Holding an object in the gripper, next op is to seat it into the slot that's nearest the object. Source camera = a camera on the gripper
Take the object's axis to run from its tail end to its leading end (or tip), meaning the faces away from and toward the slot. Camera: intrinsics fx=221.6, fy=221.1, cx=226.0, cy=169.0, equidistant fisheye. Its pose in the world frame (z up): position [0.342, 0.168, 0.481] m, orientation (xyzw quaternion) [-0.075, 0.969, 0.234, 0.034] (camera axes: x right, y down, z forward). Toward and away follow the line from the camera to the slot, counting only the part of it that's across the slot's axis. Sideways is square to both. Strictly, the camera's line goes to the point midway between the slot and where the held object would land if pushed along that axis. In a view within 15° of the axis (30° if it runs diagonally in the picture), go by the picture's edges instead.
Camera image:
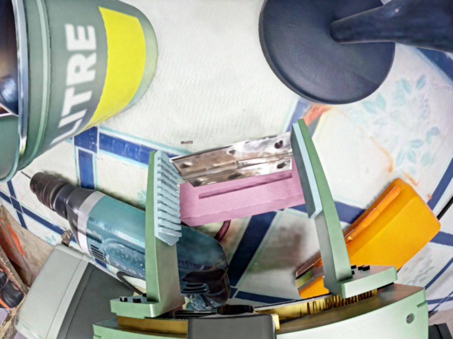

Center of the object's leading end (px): (241, 178)
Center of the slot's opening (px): (243, 186)
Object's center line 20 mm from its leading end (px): (236, 163)
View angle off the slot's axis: 29°
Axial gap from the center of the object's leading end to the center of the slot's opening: 15 mm
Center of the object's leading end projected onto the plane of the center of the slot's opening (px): (246, 186)
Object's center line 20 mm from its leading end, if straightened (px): (233, 163)
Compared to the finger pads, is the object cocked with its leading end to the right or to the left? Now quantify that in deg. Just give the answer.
1° left
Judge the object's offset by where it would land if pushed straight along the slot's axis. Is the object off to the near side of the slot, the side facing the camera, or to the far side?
near
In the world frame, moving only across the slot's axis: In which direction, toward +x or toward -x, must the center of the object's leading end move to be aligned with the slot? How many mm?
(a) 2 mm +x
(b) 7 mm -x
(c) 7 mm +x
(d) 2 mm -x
a
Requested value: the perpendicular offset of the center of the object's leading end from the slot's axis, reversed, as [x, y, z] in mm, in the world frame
[2.5, 0.5, -0.9]
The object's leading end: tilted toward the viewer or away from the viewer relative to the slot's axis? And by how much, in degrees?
3° away
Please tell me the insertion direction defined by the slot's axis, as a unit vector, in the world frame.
[-0.36, 0.76, -0.54]
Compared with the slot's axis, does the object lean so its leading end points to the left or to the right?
Left
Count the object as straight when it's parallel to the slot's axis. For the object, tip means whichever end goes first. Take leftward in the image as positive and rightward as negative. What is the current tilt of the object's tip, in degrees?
5°
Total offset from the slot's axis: 3 mm
